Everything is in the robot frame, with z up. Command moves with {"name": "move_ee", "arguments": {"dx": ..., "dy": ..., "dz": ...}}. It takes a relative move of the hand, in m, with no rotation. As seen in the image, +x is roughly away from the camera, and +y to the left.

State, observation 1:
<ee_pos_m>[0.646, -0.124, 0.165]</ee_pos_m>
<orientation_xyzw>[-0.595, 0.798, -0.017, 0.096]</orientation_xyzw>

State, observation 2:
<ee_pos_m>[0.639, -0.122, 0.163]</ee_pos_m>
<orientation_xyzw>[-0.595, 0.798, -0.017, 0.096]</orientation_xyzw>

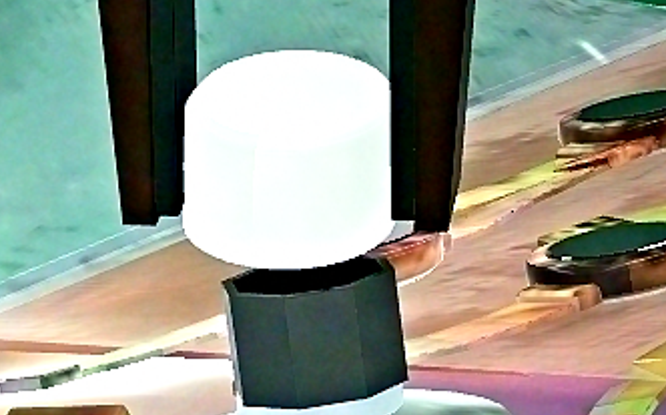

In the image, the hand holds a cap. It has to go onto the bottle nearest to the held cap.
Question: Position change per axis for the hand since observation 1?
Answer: [-0.007, 0.002, -0.002]
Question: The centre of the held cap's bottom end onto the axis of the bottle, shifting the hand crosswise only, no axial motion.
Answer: {"name": "move_ee", "arguments": {"dx": -0.004, "dy": -0.001, "dz": 0.000}}
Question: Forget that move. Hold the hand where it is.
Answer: {"name": "move_ee", "arguments": {"dx": 0.000, "dy": 0.000, "dz": 0.000}}
